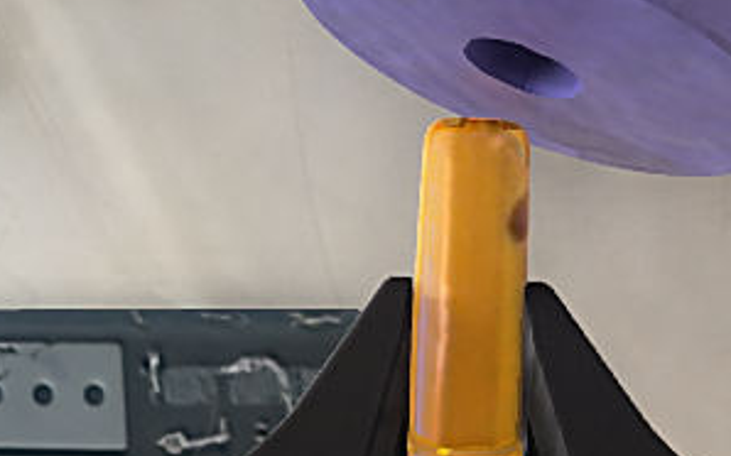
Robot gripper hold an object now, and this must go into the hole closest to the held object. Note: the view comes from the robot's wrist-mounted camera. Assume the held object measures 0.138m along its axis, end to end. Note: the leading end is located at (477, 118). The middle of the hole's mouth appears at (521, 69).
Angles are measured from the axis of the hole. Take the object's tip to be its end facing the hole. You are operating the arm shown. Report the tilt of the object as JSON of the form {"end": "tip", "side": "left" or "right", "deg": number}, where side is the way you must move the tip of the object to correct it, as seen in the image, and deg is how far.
{"end": "tip", "side": "right", "deg": 19}

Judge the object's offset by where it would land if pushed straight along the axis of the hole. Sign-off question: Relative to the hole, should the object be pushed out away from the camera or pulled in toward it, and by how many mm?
In toward the camera, 12.0 mm

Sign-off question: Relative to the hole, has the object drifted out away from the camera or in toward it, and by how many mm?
Out away from the camera, 12.0 mm

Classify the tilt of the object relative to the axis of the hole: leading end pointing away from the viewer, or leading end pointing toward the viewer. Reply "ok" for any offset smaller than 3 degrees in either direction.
Toward

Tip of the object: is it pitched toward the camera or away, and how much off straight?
Toward, 14°
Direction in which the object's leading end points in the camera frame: [0.05, -0.99, 0.16]
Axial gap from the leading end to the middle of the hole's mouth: 0.0035 m
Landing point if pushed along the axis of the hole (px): (487, 92)
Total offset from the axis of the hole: 0.0123 m
